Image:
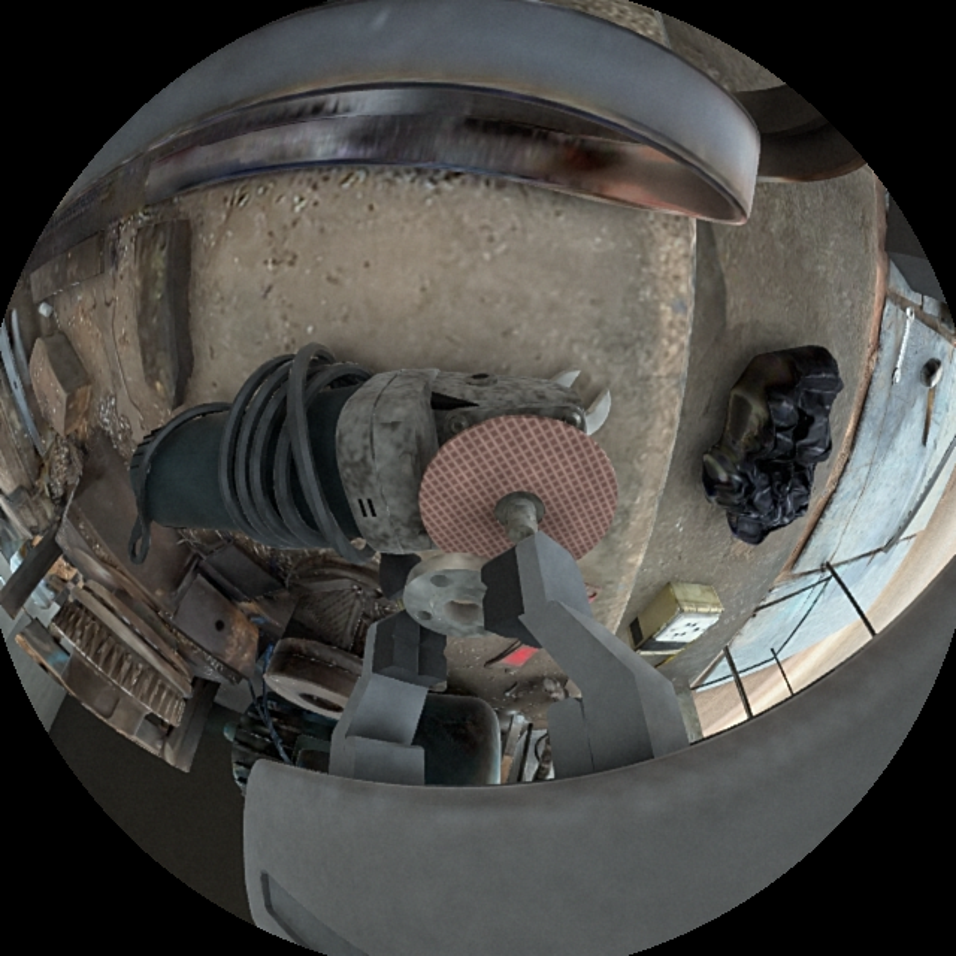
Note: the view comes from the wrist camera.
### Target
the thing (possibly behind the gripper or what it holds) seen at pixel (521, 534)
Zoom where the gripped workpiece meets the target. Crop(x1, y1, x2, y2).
crop(370, 470, 570, 670)
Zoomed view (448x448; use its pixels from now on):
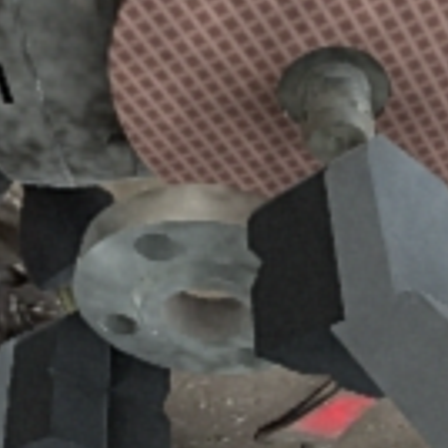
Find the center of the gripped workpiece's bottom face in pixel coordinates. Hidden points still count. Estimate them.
(209, 273)
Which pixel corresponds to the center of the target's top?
(338, 144)
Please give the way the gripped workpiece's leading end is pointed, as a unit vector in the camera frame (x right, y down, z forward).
[0.05, -0.55, 0.83]
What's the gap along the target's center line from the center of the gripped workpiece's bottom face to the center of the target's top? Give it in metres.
0.0188 m
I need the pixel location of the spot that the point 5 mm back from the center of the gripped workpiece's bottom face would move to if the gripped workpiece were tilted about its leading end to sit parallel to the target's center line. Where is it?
(206, 308)
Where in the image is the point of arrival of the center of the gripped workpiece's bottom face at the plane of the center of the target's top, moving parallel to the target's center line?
(220, 161)
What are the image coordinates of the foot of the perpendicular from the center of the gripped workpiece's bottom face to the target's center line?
(345, 256)
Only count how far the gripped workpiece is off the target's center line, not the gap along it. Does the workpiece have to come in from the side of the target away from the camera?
Yes
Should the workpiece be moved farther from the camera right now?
No
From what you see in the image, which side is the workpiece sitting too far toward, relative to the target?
The left
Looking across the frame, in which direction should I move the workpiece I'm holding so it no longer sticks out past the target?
To the right.
